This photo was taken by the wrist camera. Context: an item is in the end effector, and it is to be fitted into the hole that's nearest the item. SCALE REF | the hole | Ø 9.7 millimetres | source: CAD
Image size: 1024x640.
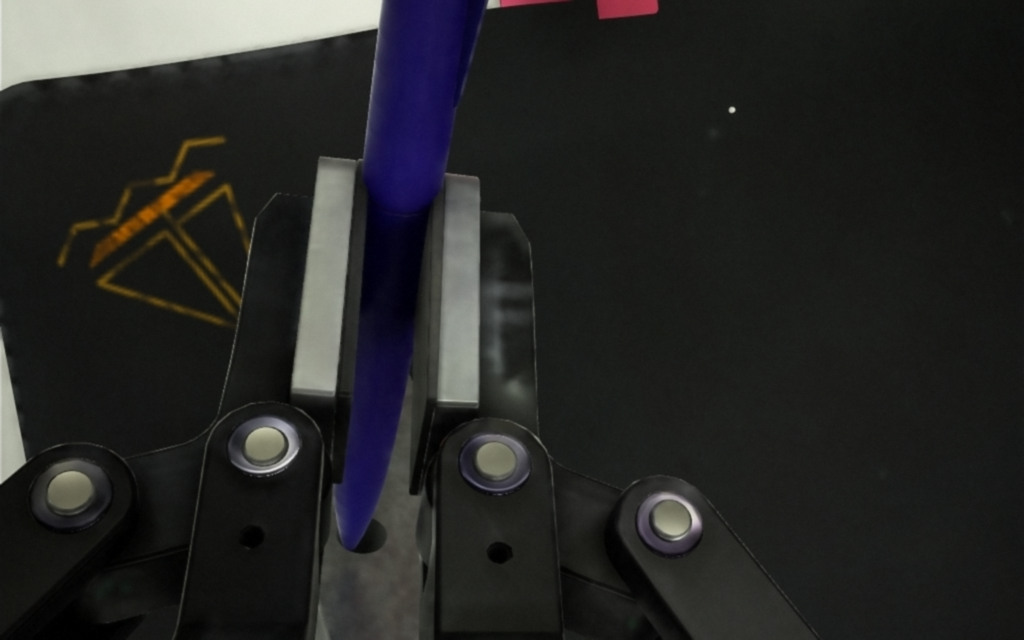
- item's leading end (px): (349, 544)
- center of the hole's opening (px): (361, 534)
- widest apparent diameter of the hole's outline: 51 px
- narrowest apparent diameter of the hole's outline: 37 px
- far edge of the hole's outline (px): (364, 516)
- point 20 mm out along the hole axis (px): (373, 457)
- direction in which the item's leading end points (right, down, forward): [-0.18, 0.67, 0.72]
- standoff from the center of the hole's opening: 3.0 mm
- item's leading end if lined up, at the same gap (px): (363, 523)
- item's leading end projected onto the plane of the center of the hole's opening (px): (347, 555)
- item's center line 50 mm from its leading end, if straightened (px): (381, 327)
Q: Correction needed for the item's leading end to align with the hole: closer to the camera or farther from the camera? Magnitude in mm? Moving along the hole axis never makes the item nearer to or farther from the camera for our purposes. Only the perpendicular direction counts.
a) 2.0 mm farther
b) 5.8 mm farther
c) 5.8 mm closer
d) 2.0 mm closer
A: b
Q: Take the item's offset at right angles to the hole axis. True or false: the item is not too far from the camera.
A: True
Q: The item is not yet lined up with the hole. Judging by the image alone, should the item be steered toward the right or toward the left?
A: Toward the right
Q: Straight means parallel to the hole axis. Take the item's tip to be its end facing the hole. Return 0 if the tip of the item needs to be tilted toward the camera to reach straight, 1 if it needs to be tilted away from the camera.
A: 0
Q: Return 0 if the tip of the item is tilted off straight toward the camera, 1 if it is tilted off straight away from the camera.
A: 1
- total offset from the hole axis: 6.1 mm
